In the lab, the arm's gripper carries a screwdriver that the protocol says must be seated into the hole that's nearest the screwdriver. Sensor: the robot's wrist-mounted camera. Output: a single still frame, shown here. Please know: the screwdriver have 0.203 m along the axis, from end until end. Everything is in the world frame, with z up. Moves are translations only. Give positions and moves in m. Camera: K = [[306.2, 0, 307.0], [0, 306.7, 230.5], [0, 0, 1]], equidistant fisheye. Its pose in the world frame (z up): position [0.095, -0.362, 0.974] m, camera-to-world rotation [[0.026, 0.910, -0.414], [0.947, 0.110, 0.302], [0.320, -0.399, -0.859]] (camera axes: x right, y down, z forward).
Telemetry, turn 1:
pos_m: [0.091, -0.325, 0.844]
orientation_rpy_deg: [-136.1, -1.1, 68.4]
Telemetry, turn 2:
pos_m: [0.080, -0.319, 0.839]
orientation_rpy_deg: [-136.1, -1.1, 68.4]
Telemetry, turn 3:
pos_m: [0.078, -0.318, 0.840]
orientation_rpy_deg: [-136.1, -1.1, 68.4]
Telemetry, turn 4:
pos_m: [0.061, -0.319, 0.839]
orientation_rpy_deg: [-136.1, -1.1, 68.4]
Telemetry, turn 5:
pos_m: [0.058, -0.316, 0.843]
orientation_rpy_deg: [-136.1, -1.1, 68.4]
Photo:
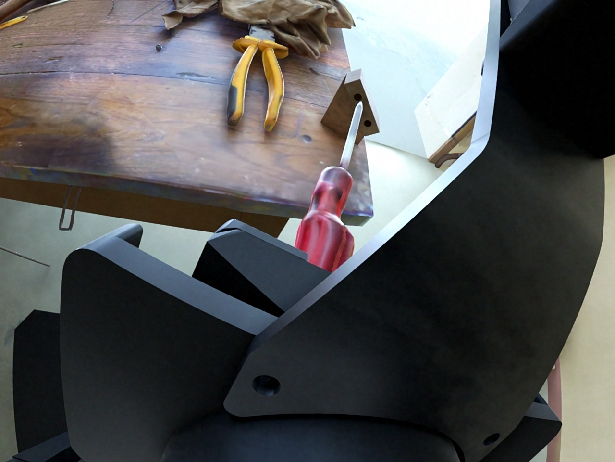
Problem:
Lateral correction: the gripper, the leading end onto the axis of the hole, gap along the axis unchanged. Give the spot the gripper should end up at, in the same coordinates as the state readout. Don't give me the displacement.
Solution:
[0.057, -0.319, 0.844]
